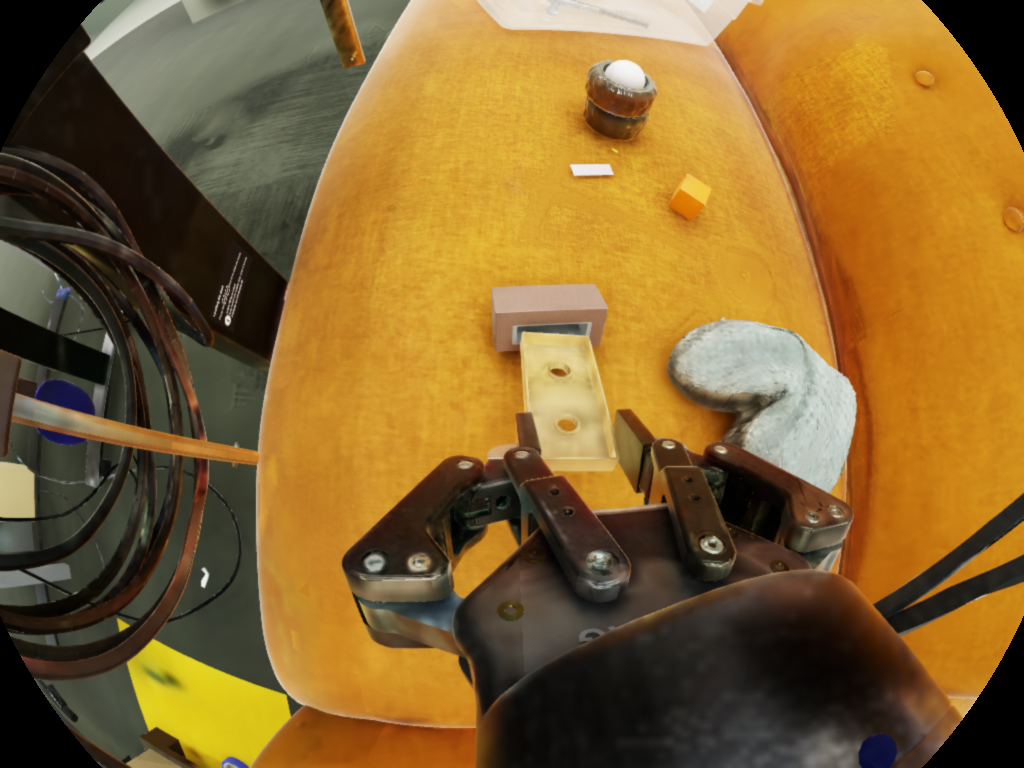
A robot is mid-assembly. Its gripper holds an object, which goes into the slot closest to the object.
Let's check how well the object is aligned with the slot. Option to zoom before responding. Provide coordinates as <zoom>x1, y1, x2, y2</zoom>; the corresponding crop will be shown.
<zoom>390, 270, 640, 520</zoom>
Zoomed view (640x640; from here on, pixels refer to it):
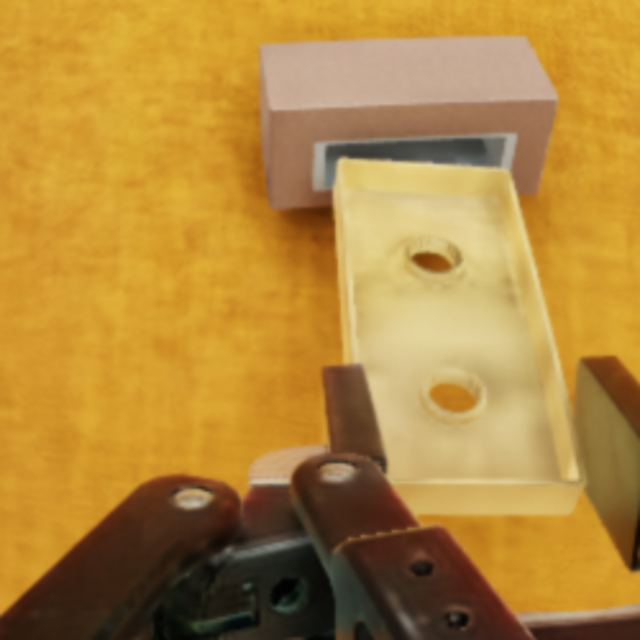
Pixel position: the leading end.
[421, 178]
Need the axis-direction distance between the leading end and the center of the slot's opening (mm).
8.3
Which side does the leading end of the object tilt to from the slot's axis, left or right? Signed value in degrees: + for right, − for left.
5
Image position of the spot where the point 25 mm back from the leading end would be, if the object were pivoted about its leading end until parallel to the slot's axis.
[445, 253]
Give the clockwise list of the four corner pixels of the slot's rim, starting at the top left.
[325, 144], [506, 136], [498, 178], [323, 187]
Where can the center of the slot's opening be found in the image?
[415, 161]
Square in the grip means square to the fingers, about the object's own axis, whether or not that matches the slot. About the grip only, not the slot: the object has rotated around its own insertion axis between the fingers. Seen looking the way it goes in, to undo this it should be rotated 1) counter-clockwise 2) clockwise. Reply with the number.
1
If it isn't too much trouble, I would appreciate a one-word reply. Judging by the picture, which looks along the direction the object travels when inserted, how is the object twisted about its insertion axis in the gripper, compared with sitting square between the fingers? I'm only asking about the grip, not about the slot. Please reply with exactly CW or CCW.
CW
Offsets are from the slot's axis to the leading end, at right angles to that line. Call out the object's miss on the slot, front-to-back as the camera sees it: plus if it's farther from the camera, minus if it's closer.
-1.7 mm
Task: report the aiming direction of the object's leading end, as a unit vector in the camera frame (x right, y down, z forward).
[-0.02, -0.70, 0.71]
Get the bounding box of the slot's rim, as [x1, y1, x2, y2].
[323, 136, 506, 187]
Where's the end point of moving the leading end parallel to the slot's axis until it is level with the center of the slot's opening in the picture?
[414, 156]
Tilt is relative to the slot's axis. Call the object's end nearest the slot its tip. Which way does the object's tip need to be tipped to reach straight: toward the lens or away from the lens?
Toward the lens, by 3°.
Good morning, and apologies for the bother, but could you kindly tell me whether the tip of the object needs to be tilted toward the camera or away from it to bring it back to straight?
Toward
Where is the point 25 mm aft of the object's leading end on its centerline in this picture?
[433, 252]
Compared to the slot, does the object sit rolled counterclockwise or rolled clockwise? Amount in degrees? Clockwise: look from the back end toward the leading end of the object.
3 deg clockwise
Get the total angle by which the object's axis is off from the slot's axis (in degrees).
6
